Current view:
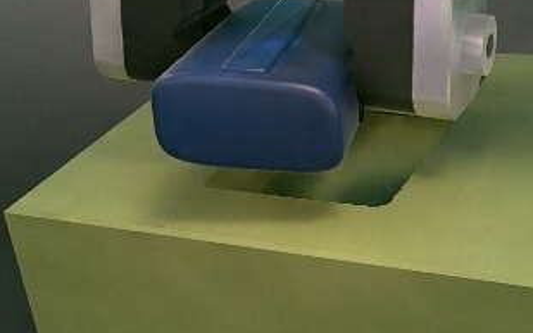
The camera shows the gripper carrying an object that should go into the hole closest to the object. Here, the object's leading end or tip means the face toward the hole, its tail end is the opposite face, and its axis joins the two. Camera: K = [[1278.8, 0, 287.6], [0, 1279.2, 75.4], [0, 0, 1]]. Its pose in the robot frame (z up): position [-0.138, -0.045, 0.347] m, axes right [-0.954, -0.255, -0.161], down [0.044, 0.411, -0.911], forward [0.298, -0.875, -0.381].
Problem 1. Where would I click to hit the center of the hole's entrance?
(355, 128)
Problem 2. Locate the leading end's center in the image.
(282, 117)
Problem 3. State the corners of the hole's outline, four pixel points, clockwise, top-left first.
(199, 186), (332, 65), (497, 75), (384, 208)
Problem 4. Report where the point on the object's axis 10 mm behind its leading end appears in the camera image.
(281, 51)
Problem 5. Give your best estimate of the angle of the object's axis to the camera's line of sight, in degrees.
67
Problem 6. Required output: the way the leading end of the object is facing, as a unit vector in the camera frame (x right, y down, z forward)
[0.02, 0.93, 0.36]
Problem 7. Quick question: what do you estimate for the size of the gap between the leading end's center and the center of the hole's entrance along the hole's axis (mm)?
6.7
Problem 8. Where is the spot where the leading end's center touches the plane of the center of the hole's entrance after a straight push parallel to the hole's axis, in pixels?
(290, 160)
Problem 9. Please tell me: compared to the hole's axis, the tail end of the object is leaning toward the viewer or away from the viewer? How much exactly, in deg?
1 deg away
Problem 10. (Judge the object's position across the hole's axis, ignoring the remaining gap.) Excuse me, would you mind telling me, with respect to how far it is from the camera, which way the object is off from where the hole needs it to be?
Too near the camera
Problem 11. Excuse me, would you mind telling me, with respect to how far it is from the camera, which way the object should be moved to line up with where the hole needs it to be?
Farther from the camera
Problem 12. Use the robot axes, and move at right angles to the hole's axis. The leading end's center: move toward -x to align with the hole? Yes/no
Yes
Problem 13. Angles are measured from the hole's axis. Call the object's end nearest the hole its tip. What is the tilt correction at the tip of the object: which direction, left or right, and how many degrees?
Right, 8°
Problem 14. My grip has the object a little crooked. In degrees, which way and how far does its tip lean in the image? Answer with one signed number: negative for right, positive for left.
8°
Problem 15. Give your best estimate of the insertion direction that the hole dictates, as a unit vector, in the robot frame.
[0.00, 0.00, -1.00]
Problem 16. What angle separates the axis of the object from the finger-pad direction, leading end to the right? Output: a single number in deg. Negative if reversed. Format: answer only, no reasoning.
0
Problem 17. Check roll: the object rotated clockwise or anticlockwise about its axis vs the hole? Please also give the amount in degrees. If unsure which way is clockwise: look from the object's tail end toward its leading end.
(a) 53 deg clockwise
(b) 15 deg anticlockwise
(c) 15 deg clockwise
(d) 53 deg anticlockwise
b
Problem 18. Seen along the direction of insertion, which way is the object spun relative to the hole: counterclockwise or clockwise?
It's spun counterclockwise.
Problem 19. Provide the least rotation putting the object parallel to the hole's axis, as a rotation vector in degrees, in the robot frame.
[-4, 7, 0]
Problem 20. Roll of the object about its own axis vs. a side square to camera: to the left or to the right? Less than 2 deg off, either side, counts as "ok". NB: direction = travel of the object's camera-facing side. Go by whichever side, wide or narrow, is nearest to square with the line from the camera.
Left
